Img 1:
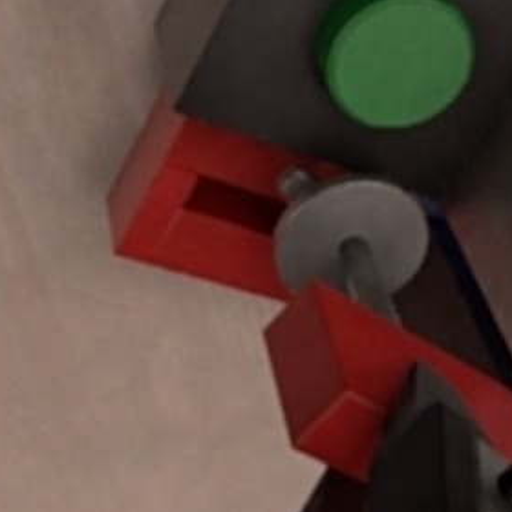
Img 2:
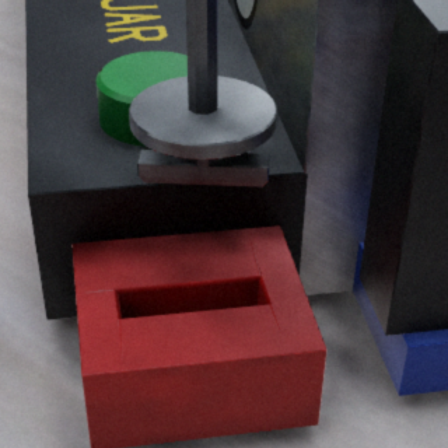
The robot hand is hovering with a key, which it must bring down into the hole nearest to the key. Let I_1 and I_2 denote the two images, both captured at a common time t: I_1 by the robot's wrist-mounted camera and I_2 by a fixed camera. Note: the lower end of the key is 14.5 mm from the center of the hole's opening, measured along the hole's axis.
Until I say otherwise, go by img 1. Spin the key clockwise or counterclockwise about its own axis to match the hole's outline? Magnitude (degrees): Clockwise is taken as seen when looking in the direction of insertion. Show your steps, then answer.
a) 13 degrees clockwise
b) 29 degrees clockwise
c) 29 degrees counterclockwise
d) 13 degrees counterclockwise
Across its leading end, its midline runs from (326, 206) to (343, 188)
Matched to the hole, that would run from (328, 207) to (340, 187)
So it's rolled about 13° clockwise
Answer: d

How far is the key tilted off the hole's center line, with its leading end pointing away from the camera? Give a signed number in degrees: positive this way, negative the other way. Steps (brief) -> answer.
Leading end at (334, 197)
30 mm back along its center line: (373, 304)
If it were straight, that would be at (375, 305)
The difference has a component of 1.0 px closer to the camera
At about 4.77 px/mm, that's 1.0 / 4.77 = 0.2 mm
Its rear end leans asin(0.2 / 30) = 0° that way
Answer: 0

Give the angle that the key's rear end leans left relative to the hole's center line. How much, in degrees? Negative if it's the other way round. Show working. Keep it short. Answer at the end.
Leading end at (334, 197)
30 mm back along its center line: (373, 304)
If it were straight, that would be at (375, 305)
The difference has a component of 1.0 px left
At about 6.38 px/mm, that's 1.0 / 6.38 = 0.2 mm
Its rear end leans asin(0.2 / 30) = 0° that way
Answer: 0

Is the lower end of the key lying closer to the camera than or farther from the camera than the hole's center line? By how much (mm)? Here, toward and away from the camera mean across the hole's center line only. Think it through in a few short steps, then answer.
Img 1: leading end at (334, 197), hole at (257, 212)
Img 2: leading end at (204, 181), hole at (192, 296)
Let g be the gap along the axis, d the offset away from img 1's camera, and s the offset to the right in img 1
s ≈ 14.0 mm
In img 1 it looks 1.3 mm out along the axis: 0.6 g + 0.8 d - 0.04 s = 1.3
In img 2 it looks 21.4 mm out along the axis: 0.78 g - 0.4 d + 0.48 s = 21.4
Solving: g = 14.5 mm, d = -8.5 mm
Answer: closer, 8.5 mm
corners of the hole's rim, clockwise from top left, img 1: (200, 175), (329, 216), (310, 247), (182, 208)
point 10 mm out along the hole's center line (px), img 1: (266, 244)
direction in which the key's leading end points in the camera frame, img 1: [-0.24, -0.56, 0.79]
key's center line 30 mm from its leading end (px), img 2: (202, 23)
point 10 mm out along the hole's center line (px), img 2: (191, 252)
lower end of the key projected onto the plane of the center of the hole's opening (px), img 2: (204, 245)
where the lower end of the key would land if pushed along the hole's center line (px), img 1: (317, 153)
